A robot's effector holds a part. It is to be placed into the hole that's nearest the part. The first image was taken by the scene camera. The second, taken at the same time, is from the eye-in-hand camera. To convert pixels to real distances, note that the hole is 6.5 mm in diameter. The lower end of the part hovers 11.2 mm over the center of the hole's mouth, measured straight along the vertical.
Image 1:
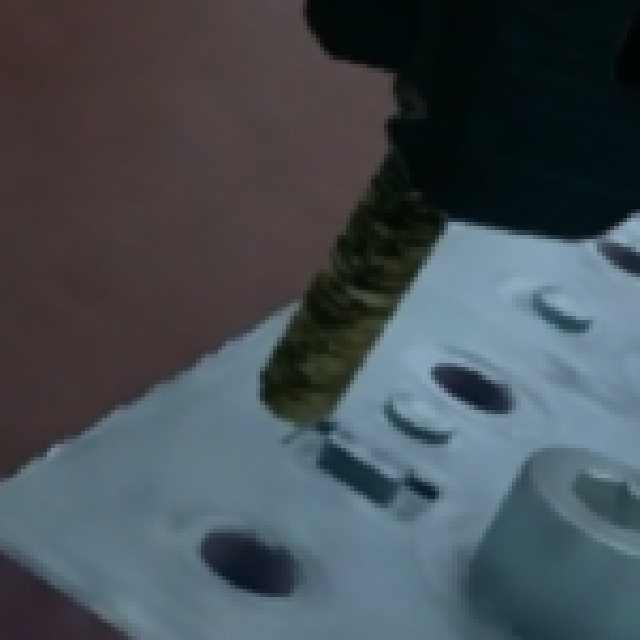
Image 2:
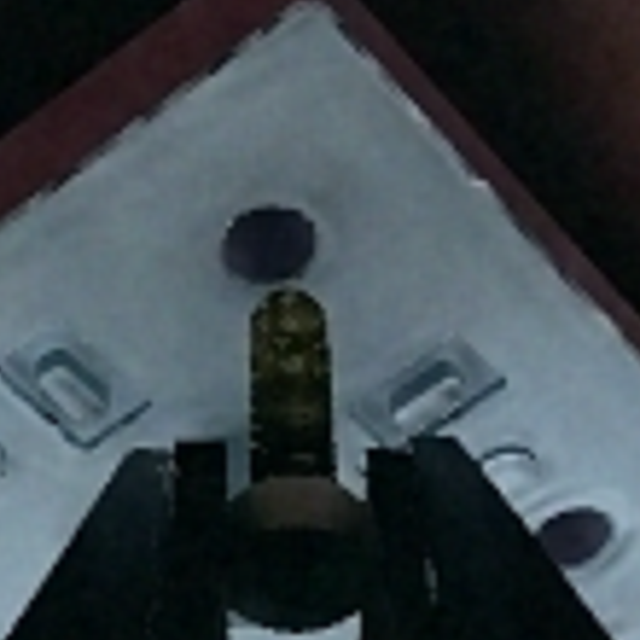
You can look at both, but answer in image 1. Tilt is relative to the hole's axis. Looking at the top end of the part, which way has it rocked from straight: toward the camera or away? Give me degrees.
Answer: Toward the camera, 4°
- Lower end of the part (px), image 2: [287, 310]

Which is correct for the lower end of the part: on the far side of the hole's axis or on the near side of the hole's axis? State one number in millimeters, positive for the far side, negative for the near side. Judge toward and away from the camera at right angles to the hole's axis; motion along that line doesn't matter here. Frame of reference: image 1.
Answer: -1.8
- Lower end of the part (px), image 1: [287, 407]
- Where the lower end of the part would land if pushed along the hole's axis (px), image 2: [266, 216]

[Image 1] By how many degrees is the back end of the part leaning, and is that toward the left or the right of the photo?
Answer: 4°, toward the right.

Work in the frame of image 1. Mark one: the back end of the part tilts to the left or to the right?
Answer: right
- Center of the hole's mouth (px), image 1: [250, 560]
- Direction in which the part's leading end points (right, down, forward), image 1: [-0.41, 0.66, 0.63]
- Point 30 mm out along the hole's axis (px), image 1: [464, 125]
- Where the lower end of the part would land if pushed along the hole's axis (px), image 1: [214, 559]
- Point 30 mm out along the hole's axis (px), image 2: [334, 539]
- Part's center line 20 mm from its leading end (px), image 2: [294, 524]
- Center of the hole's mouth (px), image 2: [269, 248]
